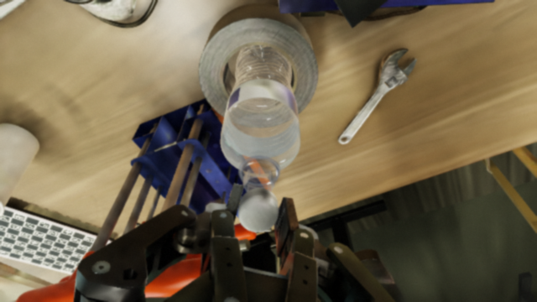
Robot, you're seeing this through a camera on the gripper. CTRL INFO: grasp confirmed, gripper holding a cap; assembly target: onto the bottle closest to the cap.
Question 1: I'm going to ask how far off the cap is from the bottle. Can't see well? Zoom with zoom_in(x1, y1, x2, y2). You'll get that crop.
zoom_in(210, 140, 310, 240)
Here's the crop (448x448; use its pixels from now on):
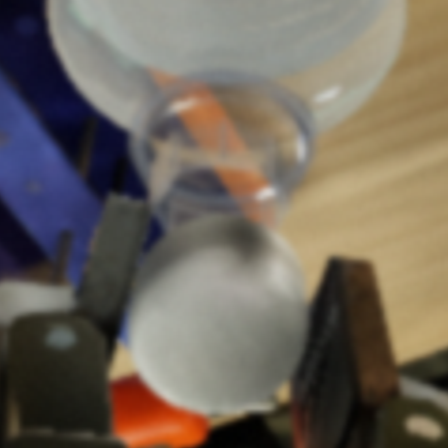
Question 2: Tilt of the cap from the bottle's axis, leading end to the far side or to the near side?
far side
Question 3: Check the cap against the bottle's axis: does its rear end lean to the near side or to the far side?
near side
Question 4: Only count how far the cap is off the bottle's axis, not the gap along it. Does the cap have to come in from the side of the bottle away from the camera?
Yes
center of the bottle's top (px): (220, 207)
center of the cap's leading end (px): (219, 296)
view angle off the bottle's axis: 48°
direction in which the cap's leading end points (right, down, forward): [-0.03, -0.27, 0.96]
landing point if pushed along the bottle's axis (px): (220, 243)
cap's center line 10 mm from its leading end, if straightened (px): (218, 352)
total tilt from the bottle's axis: 26°
